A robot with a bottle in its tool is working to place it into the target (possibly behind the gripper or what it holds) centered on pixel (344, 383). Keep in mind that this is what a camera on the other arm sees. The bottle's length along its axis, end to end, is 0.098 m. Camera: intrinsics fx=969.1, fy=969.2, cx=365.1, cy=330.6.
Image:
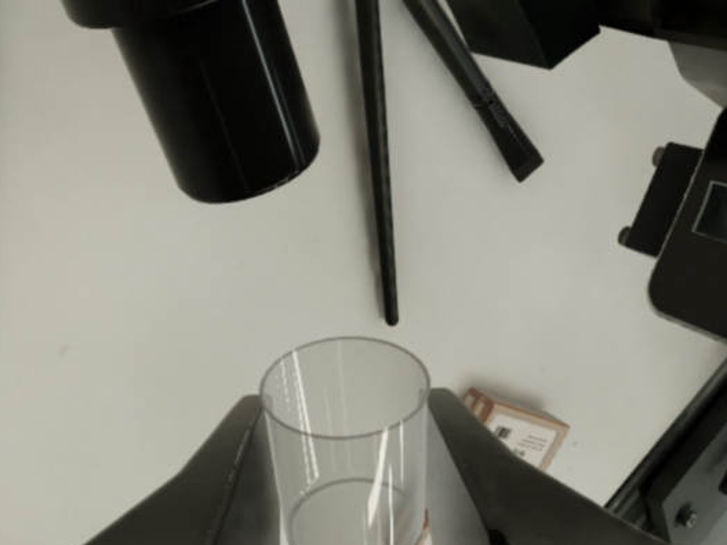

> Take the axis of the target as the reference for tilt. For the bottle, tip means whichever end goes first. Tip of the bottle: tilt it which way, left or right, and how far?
13° to the left
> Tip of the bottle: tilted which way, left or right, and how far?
13° to the right
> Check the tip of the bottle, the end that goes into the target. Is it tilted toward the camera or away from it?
Away from it
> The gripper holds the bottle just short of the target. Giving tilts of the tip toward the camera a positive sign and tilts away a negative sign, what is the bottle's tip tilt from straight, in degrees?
-3°
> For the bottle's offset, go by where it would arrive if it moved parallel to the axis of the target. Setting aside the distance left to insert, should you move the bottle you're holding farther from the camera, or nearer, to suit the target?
Farther
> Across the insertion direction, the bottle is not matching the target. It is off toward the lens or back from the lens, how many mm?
Toward the lens, 6 mm.
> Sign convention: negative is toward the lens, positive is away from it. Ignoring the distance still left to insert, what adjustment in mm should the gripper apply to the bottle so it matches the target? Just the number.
6
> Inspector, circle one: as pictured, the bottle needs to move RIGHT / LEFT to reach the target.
Right
